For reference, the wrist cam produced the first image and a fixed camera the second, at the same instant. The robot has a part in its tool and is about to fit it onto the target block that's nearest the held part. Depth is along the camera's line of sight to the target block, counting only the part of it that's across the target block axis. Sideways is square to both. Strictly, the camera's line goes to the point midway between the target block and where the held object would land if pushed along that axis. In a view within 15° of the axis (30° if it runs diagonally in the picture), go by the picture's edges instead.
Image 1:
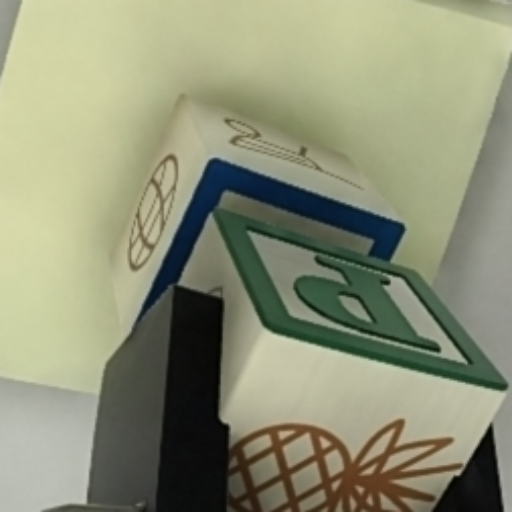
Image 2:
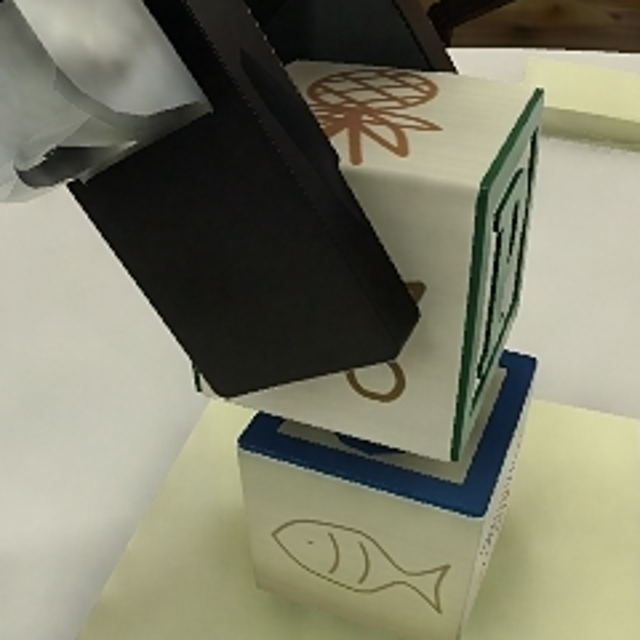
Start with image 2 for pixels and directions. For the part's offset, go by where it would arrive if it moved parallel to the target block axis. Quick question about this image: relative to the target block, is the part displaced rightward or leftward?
It's displaced leftward.

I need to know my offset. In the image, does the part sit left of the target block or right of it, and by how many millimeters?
Left of it, 3.7 mm

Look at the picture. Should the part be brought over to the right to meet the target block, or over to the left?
right
